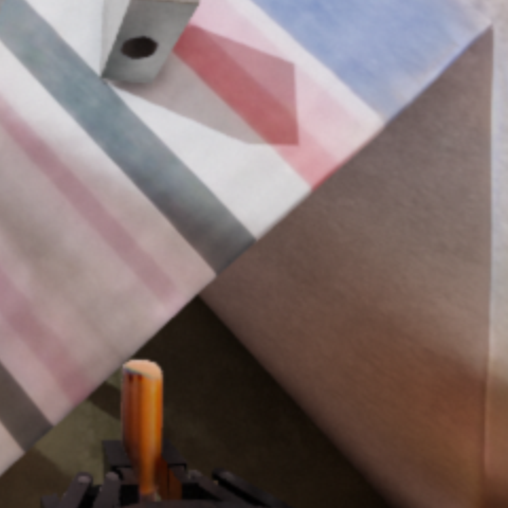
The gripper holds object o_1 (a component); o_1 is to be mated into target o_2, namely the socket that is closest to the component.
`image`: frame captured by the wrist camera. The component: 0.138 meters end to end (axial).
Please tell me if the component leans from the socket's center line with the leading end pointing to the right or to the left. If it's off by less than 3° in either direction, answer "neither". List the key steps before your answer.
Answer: Leading end at x=141, y=362
50 mm back along its center line: x=141, y=489
If it were straight, that would be at x=139, y=506
The difference has a component of 1.9 px to the right
At about 2.78 px/mm, that's 1.9 / 2.78 = 0.7 mm
Its back end leans asin(0.7 / 50) = 1° that way, so its leading end points to the left
Answer: neither
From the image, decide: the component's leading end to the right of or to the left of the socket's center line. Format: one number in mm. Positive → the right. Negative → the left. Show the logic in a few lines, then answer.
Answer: Leading end at x=141, y=362, socket at x=139, y=48
Gap along the axis ≈ 138.2 mm
Pushed straight in, it lands at x=146, y=44
Its miss has a component of 7.9 px to the right
Scale that way ≈ 2.27 px/mm
Offset = 7.9 / 2.27 = 3.5 mm
Answer: 3.5
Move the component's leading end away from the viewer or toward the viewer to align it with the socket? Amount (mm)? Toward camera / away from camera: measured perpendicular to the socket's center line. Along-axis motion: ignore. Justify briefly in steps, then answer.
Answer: Leading end at x=141, y=362, socket at x=139, y=48
Gap along the axis ≈ 138.2 mm
Pushed straight in, it lands at x=146, y=44
Its miss has a component of 2.7 px toward the viewer
Scale that way ≈ 1.36 px/mm
Offset = 2.7 / 1.36 = 2.0 mm
Answer: 2.0 mm away
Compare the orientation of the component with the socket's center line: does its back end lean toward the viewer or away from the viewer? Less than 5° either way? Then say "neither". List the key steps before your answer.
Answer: If it were straight, the component would be seen about 94° from end-on
It's seen about 109° from end-on
Its back end leans 109 - 94 = 15° away from the viewer, so its leading end points toward the viewer
Answer: Away
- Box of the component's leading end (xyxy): [124, 356, 159, 368]
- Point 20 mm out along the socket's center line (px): x=138, y=87
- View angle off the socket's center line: 55°
